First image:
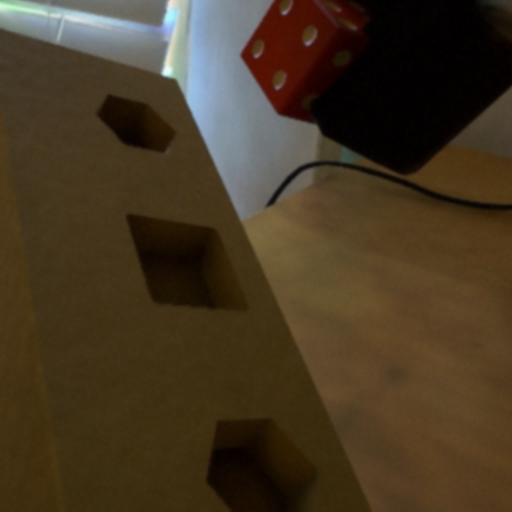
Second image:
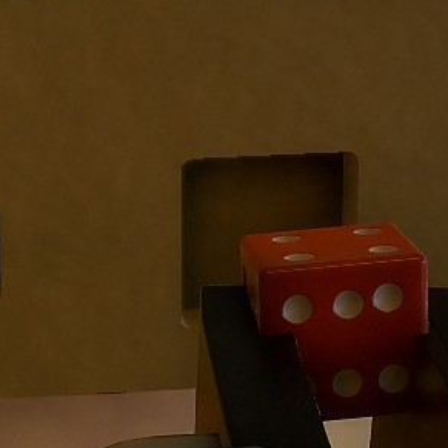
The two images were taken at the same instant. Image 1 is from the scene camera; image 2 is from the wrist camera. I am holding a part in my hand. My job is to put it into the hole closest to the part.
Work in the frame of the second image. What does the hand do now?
Roll the part 3° clockwise, as seen from its rear end. Move the part 3 mm toward the bottom of the picture. Then guide it straight in.

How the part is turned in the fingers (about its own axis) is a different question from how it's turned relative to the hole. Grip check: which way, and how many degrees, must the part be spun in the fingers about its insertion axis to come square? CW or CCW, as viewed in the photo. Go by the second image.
CW 5°

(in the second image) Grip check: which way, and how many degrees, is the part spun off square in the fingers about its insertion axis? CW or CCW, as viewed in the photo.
CCW 5°
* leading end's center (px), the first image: (294, 95)
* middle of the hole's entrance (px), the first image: (187, 262)
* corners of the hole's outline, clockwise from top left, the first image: (124, 213), (216, 226), (251, 311), (152, 305)
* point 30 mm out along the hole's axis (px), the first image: (274, 136)
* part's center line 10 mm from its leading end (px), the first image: (331, 38)
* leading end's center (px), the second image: (318, 301)
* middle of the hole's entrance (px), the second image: (269, 240)
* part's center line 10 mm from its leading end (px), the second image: (340, 327)
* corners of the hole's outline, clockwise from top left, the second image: (177, 159), (358, 151), (358, 320), (181, 329)
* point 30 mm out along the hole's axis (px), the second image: (317, 306)
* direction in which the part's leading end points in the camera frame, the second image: [-0.05, -0.19, 0.98]
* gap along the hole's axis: 39 mm
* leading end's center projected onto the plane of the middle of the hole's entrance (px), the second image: (256, 218)
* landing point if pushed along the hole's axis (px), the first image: (176, 266)
